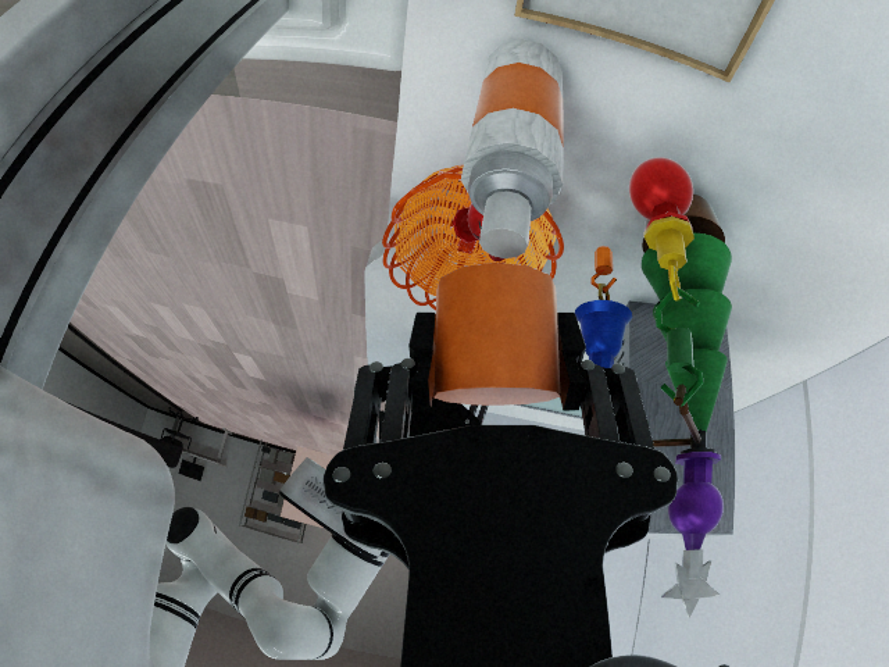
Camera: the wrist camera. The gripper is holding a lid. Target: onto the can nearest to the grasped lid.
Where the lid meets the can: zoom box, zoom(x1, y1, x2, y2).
zoom(360, 180, 600, 420)
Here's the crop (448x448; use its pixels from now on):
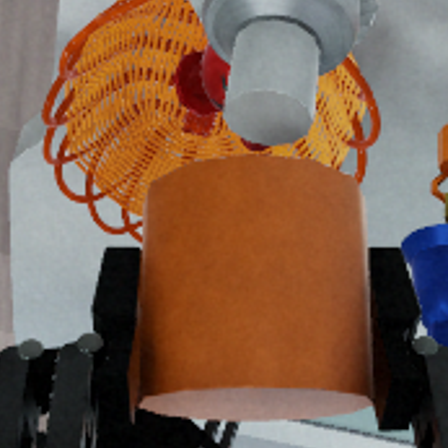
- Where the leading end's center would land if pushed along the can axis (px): (263, 129)
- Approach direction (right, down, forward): [0.18, -0.89, 0.42]
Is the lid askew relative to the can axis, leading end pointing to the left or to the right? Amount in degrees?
8° left
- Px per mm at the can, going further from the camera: 3.0
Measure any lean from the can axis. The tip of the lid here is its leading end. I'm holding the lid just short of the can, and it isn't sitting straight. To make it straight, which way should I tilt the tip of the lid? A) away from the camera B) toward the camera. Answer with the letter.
A
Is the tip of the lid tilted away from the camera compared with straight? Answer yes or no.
no
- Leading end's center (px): (254, 200)
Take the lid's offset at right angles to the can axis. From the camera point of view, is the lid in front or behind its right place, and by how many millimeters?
Behind, 4 mm
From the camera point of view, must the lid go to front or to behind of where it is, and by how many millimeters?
To front, 4 mm
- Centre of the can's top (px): (267, 119)
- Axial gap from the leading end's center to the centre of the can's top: 17 mm
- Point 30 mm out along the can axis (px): (249, 249)
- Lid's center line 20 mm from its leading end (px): (255, 300)
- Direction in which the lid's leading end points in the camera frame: [0.02, -0.96, 0.28]
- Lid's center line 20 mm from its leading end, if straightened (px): (240, 292)
